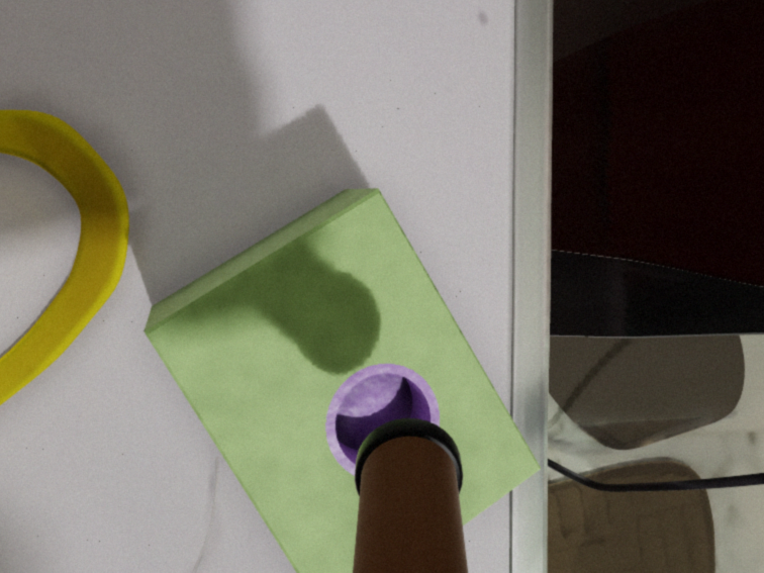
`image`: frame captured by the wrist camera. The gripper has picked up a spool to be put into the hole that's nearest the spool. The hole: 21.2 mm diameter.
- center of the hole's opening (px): (383, 422)
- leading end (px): (408, 464)
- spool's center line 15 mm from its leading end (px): (410, 517)
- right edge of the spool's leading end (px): (461, 467)
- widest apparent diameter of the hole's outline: 101 px
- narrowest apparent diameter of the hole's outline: 93 px
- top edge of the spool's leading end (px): (408, 416)
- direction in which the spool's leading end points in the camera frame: [0.00, -0.23, 0.97]
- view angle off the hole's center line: 20 degrees
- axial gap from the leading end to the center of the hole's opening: 33.9 mm
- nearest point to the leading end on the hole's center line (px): (427, 474)
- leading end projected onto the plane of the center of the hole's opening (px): (367, 414)
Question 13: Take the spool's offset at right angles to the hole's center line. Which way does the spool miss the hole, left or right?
left
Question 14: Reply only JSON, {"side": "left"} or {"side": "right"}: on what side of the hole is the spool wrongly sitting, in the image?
{"side": "left"}
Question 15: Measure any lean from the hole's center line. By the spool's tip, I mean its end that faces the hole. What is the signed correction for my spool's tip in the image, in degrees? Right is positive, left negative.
-13°
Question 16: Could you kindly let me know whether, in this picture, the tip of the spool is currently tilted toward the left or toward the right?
The tip is tilted toward the right.
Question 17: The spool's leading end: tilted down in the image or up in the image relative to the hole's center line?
up
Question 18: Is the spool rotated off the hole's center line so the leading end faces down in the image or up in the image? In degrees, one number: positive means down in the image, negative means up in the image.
-14
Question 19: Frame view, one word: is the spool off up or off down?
up
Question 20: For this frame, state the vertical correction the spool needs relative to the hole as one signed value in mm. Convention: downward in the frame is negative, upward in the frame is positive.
-2.0 mm
